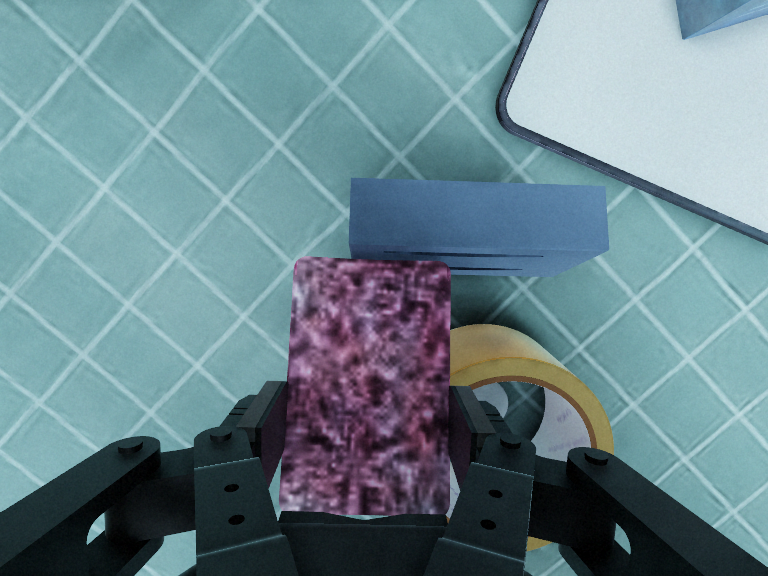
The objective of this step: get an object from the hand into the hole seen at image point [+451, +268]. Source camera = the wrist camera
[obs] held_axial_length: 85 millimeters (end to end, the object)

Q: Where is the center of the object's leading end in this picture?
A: [372, 259]
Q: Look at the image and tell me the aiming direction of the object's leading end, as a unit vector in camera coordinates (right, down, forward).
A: [0.03, -0.98, 0.17]
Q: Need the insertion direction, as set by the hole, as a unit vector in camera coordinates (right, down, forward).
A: [0.02, -0.99, 0.17]
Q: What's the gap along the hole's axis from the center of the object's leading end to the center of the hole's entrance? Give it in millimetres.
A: 1.8 mm
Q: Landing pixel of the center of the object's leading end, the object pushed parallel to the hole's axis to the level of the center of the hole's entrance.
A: [373, 254]
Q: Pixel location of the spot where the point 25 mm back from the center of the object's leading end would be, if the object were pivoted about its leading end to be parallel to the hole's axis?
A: [371, 329]
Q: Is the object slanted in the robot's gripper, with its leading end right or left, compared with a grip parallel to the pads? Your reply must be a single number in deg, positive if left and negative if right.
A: 0
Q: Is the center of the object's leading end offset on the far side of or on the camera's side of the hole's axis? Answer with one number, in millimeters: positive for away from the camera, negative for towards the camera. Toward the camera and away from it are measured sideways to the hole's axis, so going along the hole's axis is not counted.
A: -22.8
